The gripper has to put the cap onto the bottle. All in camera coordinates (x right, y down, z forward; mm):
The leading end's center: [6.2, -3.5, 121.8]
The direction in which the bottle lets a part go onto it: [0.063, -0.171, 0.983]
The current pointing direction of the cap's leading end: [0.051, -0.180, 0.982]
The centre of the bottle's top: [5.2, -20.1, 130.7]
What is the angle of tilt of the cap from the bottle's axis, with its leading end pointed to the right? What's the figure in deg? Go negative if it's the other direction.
-0.6
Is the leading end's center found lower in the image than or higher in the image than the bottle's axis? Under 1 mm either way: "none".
lower
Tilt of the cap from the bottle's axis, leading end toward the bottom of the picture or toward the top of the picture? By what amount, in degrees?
0.5 deg up
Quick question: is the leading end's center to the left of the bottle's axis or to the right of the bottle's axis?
right
